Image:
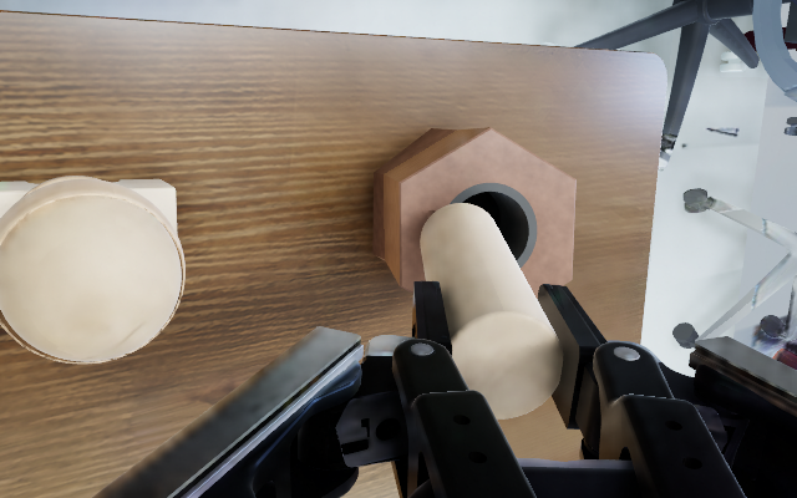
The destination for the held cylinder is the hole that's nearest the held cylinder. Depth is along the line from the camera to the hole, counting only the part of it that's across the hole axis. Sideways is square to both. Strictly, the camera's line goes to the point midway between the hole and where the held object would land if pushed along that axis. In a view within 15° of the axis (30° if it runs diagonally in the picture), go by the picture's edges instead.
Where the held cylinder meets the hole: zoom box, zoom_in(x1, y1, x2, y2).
zoom_in(300, 70, 660, 430)
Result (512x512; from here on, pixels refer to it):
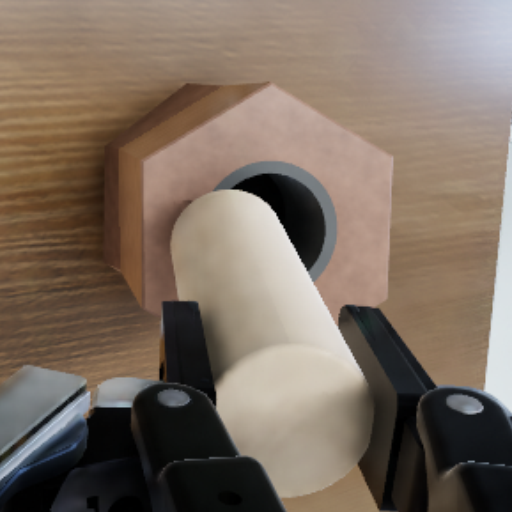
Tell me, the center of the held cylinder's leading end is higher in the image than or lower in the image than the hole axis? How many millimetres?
Lower, 8.0 mm
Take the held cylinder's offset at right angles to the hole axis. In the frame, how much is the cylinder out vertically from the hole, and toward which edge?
8.0 mm, toward the bottom edge
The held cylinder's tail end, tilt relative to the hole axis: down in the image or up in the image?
Down
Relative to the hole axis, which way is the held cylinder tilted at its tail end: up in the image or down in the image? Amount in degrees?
Down, 12°
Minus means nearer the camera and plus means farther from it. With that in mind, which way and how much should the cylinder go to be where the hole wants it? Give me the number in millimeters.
+9.7 mm
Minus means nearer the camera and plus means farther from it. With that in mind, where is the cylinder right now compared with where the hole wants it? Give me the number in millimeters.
-9.7 mm
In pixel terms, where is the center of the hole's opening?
(268, 232)
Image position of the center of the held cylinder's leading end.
(226, 242)
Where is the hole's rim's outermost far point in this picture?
(316, 261)
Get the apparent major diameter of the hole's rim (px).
119 px
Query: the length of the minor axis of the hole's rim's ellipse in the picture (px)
112 px
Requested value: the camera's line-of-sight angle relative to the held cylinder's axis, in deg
21°
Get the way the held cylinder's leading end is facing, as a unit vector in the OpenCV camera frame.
[-0.02, -0.35, 0.94]
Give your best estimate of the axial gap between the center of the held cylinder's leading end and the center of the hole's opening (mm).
4.3 mm
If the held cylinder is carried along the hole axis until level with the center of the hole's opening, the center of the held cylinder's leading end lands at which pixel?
(222, 239)
